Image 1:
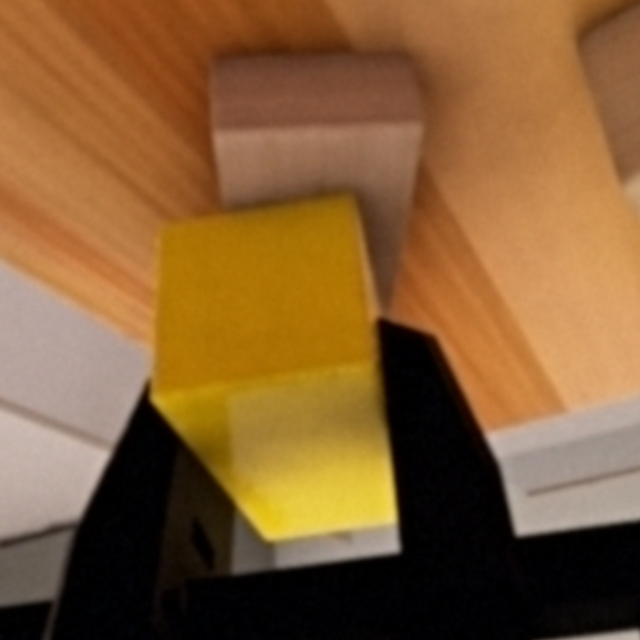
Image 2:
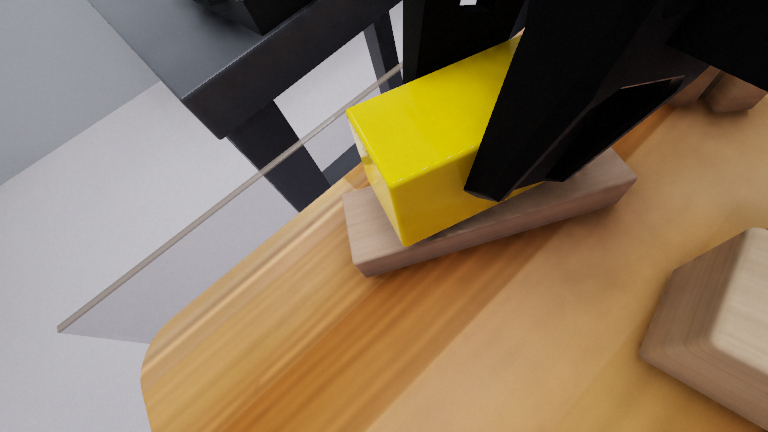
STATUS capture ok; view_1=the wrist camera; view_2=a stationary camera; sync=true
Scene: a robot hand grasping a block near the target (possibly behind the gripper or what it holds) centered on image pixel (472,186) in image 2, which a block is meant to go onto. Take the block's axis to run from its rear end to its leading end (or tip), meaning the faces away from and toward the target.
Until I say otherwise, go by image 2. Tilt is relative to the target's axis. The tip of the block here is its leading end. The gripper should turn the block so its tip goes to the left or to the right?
So the tip goes to the right.
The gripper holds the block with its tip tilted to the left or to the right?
The tip is tilted to the left.
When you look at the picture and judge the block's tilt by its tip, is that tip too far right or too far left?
The tip is too far left.
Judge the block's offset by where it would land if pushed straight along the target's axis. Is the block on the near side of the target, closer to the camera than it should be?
No
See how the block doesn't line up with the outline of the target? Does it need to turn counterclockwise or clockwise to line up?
clockwise
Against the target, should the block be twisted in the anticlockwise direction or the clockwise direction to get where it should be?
clockwise
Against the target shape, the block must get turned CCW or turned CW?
CW
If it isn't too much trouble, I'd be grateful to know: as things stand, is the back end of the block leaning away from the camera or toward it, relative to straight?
Away
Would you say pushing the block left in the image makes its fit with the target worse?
Yes
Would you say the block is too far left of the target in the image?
Yes
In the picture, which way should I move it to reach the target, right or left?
right
